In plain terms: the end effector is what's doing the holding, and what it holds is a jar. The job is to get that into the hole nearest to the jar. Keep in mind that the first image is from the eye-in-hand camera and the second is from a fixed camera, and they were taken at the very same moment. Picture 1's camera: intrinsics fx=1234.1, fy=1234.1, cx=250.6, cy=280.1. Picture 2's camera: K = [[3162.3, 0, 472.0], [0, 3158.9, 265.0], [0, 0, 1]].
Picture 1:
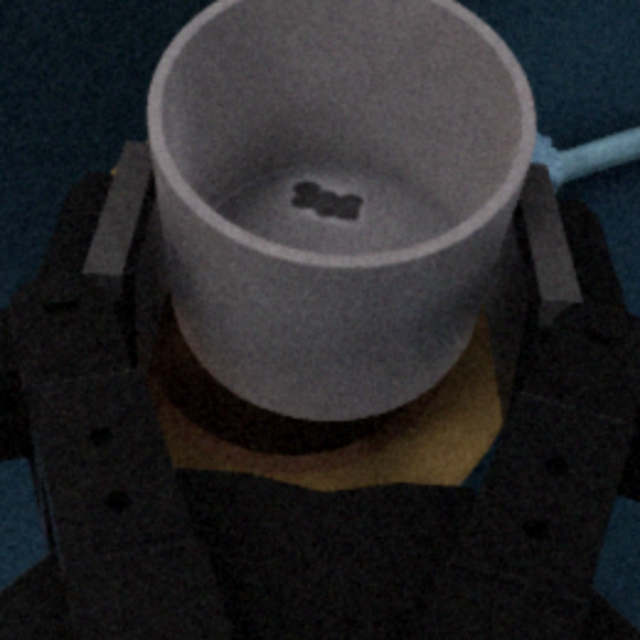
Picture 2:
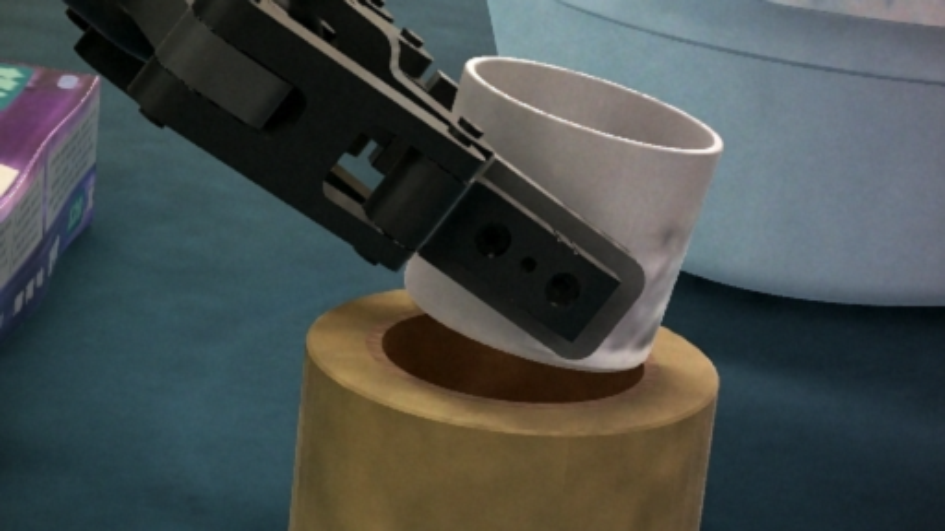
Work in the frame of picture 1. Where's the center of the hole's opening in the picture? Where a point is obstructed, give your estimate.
x=289, y=305
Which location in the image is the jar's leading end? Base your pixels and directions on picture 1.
x=324, y=290
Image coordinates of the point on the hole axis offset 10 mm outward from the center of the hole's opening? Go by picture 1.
x=291, y=284
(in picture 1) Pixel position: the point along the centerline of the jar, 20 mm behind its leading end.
x=331, y=216
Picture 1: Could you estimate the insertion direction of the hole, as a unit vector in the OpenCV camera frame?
[0.00, 0.36, 0.93]
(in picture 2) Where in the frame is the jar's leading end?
x=523, y=324
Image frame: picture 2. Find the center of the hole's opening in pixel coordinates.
x=513, y=354
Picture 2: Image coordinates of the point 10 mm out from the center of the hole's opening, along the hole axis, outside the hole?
x=518, y=305
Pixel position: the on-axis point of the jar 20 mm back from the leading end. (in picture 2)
x=555, y=226
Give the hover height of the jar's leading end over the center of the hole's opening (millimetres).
8.1
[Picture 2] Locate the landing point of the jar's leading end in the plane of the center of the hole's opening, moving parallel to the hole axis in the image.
x=518, y=364
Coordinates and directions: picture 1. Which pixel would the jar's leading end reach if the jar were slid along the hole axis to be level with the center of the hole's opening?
x=321, y=307
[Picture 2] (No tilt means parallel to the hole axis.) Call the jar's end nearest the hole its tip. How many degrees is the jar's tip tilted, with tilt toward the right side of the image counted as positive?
-11°
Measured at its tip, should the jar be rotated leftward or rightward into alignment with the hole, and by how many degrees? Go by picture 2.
Rightward, 11°
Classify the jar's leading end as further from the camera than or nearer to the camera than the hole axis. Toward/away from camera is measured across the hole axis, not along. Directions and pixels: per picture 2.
Nearer
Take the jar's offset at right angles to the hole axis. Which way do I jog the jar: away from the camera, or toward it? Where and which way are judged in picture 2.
away
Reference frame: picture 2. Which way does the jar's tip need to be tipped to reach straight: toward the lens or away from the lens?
Away from the lens, by 4°.
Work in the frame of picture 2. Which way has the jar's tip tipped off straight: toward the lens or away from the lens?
Toward the lens, by 4°.
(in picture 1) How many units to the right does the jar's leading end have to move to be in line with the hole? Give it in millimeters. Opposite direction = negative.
-5.3
